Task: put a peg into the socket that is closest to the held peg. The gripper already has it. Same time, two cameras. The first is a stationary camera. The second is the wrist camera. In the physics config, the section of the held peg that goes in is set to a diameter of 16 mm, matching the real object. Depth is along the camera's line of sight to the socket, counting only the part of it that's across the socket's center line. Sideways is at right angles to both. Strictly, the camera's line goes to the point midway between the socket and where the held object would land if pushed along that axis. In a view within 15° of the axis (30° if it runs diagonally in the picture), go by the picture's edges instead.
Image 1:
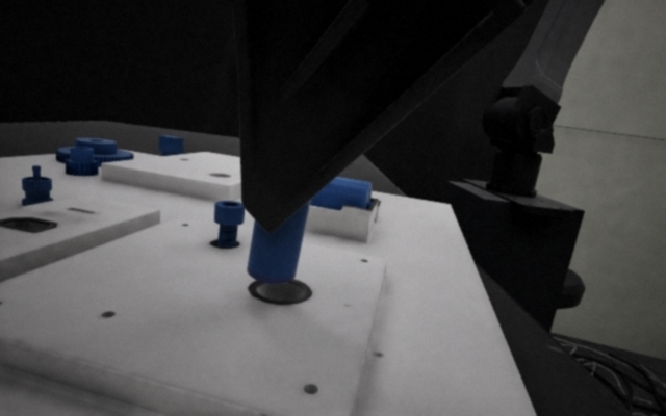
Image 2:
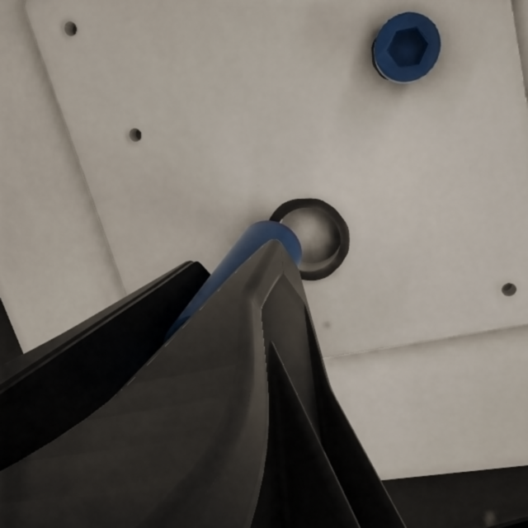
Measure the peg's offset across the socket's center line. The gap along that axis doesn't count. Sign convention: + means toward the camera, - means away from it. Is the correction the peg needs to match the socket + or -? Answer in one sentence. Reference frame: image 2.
The correction is +.
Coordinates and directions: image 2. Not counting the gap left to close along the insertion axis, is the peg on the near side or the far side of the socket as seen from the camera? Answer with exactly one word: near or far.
far
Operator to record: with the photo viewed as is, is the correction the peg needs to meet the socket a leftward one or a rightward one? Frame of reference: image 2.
Rightward
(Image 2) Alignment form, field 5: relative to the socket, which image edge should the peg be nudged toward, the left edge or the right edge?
Right edge
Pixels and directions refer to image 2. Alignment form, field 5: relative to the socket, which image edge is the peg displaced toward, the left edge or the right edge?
Left edge
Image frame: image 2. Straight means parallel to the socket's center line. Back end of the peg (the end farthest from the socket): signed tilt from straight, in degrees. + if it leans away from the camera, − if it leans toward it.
5.6°
